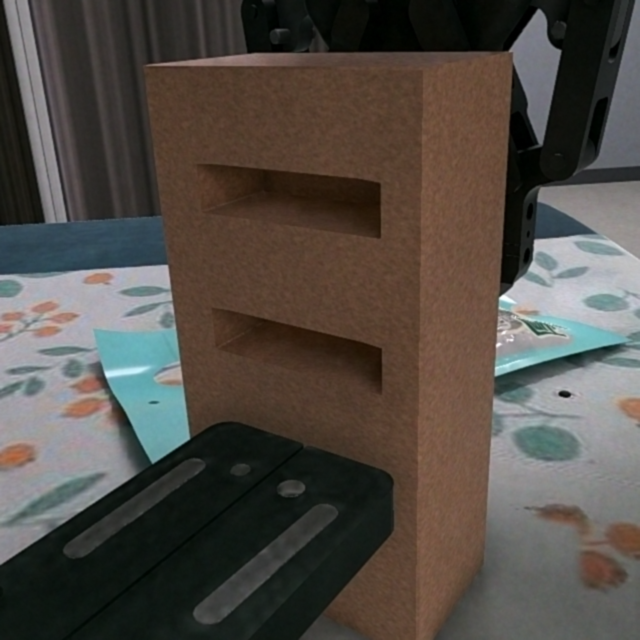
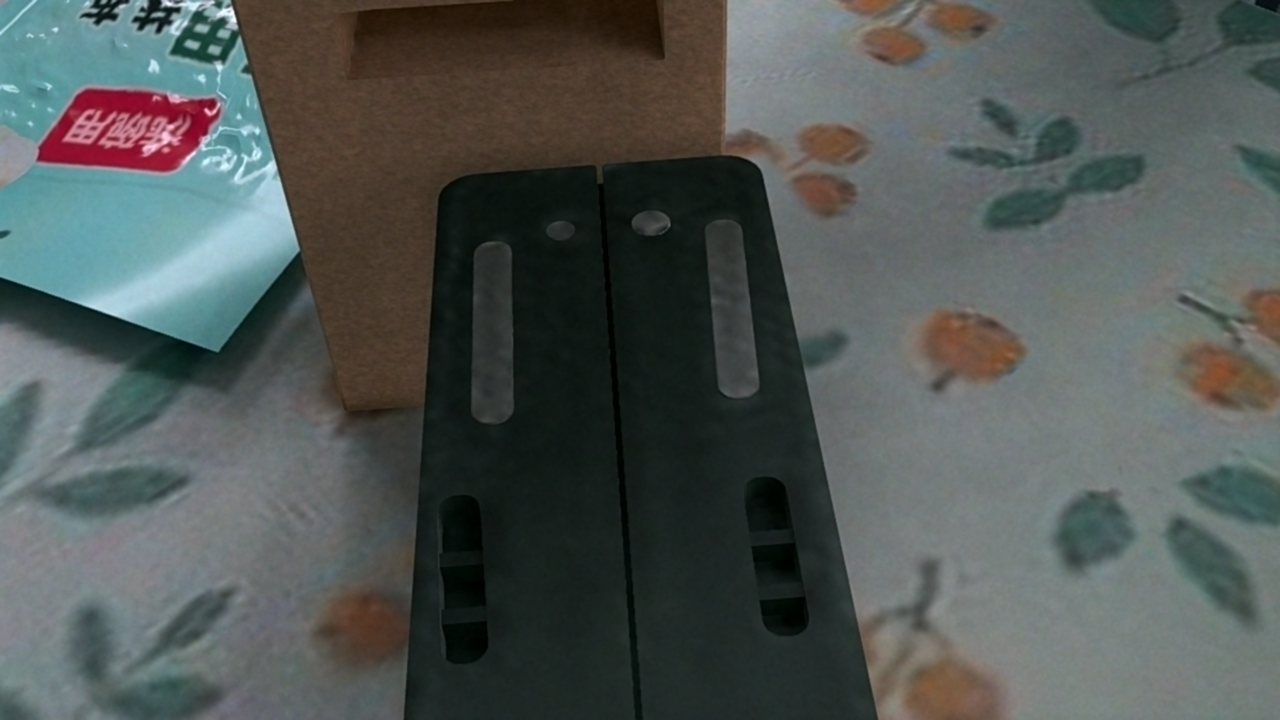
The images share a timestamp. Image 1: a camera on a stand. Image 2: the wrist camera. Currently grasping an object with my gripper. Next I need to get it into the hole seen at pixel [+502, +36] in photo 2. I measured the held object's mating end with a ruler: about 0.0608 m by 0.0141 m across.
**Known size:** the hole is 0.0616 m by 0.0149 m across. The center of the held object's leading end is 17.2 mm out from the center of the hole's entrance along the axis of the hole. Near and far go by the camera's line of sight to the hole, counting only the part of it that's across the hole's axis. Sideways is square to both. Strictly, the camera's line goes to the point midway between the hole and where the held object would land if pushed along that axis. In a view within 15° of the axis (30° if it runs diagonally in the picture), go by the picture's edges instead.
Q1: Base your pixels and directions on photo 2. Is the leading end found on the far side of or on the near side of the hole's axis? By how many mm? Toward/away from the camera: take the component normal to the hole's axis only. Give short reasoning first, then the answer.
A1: Photo 2: leading end at [601, 192], hole at [502, 36]
Photo 1: leading end at [307, 465], hole at [291, 347]
Let g be the gap along the axis, d the offset away from photo 2's camera, and s the offset to the right in photo 2
s ≈ 17.9 mm
In photo 2 it looks 28.8 mm out along the axis: 0.52 g + 0.85 d - 0.06 s = 28.8
In photo 1 it looks 30.2 mm across the axis (down is positive): 0.77 d + 0.64 s = 30.2
Solving: g = 17.7 mm, d = 24.3 mm
Final answer: far side, 24.3 mm
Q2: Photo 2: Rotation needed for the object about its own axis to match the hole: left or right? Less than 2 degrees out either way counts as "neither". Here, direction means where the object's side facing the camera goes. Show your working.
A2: Across its leading end, its midline runs from [459, 203] to [742, 181]
Matched to the hole, that would run from [458, 202] to [742, 183]
So it's rolled about 1° left
Final answer: neither
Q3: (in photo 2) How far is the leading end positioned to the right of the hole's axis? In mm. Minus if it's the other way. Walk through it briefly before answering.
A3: Leading end at [601, 192], hole at [502, 36]
Gap along the axis ≈ 17.2 mm
Pushed straight in, it lands at [597, 140]
Its miss has a component of 91.2 px right
Scale that way ≈ 5.11 px/mm
Offset = 91.2 / 5.11 = 17.8 mm
Final answer: 17.8
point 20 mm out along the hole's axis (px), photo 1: [248, 374]
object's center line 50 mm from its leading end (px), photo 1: [180, 572]
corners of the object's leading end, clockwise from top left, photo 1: [230, 419], [394, 473], [395, 517], [234, 458]
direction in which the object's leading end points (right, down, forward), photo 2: [-0.07, -0.71, 0.70]
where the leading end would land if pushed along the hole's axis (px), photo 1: [341, 436]
